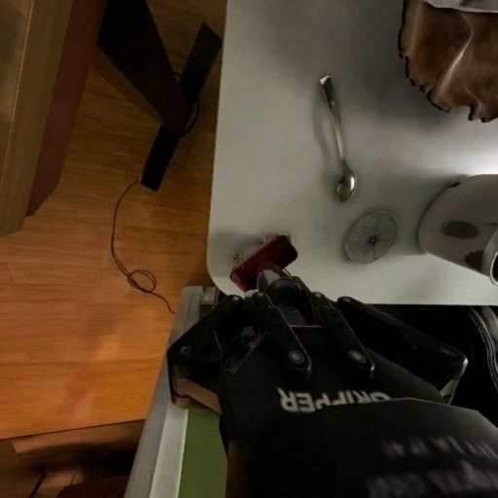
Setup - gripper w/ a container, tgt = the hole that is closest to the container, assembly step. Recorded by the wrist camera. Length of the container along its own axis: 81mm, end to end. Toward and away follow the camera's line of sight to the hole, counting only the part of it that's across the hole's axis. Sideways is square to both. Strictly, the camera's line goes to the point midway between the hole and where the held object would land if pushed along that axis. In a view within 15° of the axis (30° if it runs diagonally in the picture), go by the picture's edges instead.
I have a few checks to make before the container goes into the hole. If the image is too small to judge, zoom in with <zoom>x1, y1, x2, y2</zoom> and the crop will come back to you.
<zoom>220, 210, 390, 380</zoom>
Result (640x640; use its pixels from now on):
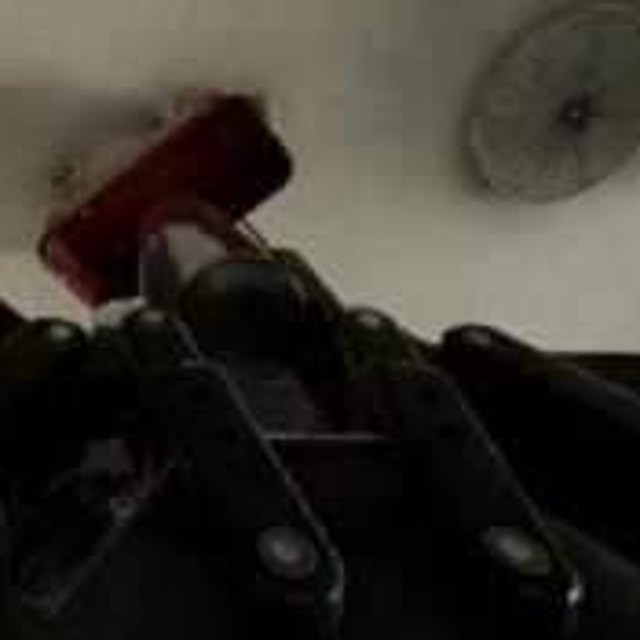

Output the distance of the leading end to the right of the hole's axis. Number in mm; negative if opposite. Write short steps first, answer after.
Leading end at (180,236), hole at (167,211)
Gap along the axis ≈ 18.0 mm
Pushed straight in, it lands at (167,211)
Its miss has a component of 0.4 px to the left
Scale that way ≈ 2.6 px/mm
Offset = 0.4 / 2.6 = 0.2 mm
Final answer: -0.2

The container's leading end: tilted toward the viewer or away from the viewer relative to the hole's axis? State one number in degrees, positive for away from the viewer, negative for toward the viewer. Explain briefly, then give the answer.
Leading end at (180,236)
50 mm back along its center line: (211,279)
If it were straight, that would be at (229,330)
The difference has a component of 46.2 px toward the viewer
At about 2.68 px/mm, that's 46.2 / 2.68 = 17.2 mm
Its tail end leans asin(17.2 / 50) = 20° that way, so its leading end points away from the viewer
Final answer: 20
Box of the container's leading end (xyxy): [137, 193, 222, 278]
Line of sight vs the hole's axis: 34 degrees
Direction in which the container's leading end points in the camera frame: [-0.06, -0.09, 0.99]
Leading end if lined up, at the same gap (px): (180,236)
